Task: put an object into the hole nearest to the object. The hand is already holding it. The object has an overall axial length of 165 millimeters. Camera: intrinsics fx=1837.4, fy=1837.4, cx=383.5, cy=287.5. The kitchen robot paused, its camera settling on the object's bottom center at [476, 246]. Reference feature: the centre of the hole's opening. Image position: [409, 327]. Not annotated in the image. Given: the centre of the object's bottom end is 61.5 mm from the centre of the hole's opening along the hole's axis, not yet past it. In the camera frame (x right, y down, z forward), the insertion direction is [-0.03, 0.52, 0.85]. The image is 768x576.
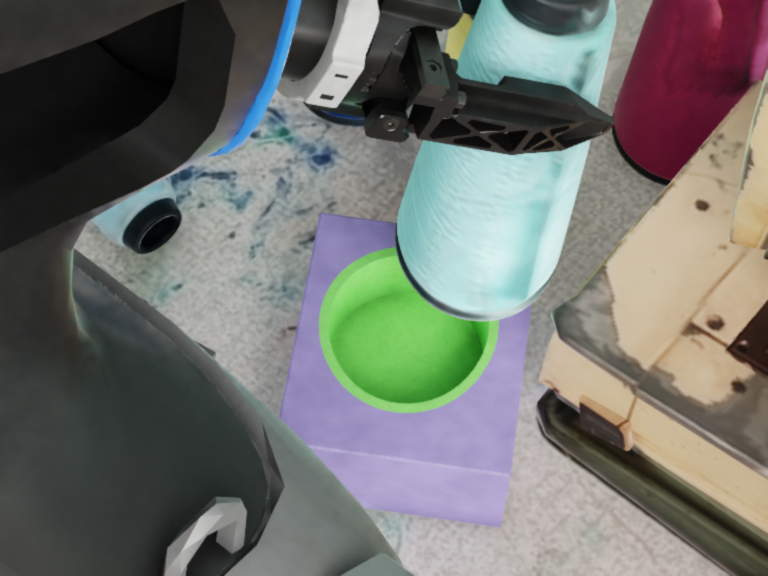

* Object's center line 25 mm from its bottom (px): [487, 210]
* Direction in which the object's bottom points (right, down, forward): [-0.14, 0.54, 0.83]
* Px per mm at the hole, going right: 2.3
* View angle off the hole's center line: 30 degrees
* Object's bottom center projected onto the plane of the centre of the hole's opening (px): [467, 322]

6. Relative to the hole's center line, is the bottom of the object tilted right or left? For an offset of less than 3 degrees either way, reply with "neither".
Left

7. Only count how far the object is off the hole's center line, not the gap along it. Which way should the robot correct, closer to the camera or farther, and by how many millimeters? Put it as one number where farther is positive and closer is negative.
-5.5 mm

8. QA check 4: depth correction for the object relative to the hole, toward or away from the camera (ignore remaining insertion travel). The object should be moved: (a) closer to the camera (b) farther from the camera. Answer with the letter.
a

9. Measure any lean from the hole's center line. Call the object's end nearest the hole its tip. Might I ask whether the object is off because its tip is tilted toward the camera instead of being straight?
Yes

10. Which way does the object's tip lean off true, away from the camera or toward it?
Toward
